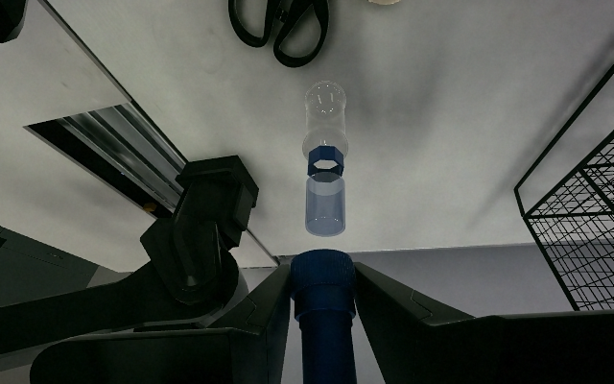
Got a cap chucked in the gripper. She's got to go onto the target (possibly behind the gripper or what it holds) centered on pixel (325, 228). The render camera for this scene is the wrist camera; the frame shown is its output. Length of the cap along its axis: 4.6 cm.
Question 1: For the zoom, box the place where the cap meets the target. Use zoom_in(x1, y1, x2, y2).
zoom_in(210, 154, 440, 384)
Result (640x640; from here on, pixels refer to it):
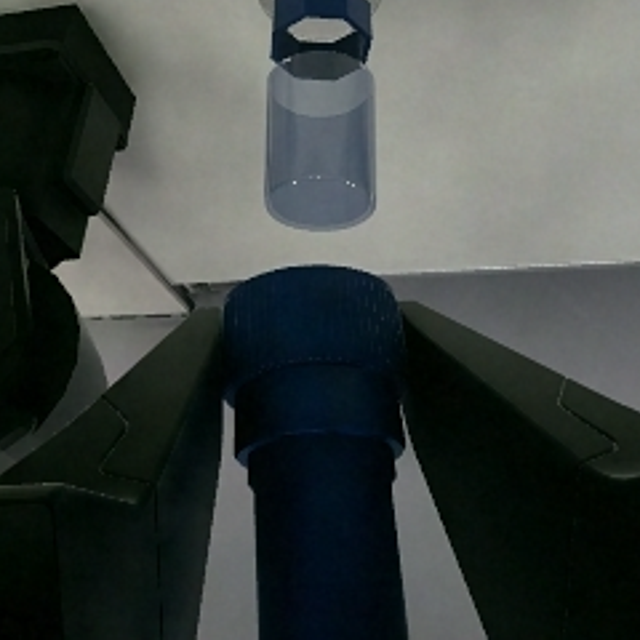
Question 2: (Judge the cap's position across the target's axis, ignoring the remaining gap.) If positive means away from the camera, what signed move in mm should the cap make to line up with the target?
+3.1 mm
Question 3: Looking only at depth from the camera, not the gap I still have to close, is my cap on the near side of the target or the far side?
It's on the near side.
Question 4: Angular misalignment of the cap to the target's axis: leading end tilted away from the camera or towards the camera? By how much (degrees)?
away, 5 degrees
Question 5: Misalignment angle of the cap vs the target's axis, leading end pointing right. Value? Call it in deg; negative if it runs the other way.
-5
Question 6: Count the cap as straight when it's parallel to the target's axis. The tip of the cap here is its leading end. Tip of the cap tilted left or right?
Left
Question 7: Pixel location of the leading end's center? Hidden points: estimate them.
[309, 306]
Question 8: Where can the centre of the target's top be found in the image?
[320, 208]
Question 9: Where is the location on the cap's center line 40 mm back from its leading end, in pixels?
[332, 622]
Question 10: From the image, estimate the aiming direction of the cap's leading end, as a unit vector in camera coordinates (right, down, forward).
[-0.03, -0.74, 0.67]
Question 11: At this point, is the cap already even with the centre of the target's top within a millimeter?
no
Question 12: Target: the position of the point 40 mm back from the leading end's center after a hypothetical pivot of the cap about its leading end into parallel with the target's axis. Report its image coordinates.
[305, 623]
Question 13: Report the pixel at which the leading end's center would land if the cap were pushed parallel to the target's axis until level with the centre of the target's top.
[310, 199]
